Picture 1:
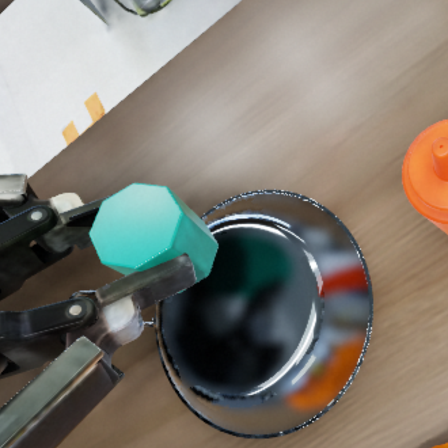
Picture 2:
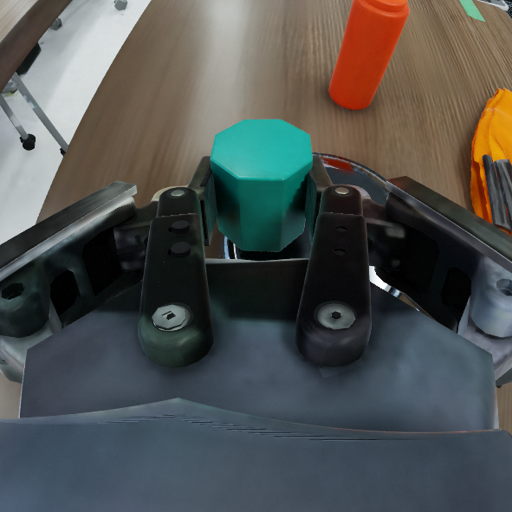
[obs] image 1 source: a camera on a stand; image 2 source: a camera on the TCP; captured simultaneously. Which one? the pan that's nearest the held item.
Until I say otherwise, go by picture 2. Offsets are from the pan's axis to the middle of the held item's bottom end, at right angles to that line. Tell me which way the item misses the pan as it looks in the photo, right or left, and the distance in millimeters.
Left, 30.4 millimeters
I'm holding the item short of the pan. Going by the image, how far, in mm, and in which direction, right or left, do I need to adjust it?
30.4 mm, right
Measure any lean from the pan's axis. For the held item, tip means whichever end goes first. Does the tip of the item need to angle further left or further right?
Further left
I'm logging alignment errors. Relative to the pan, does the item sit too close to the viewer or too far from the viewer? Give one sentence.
It sits too close to the viewer.
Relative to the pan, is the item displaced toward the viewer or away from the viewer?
Toward the viewer
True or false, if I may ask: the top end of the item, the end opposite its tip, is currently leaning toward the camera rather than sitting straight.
False
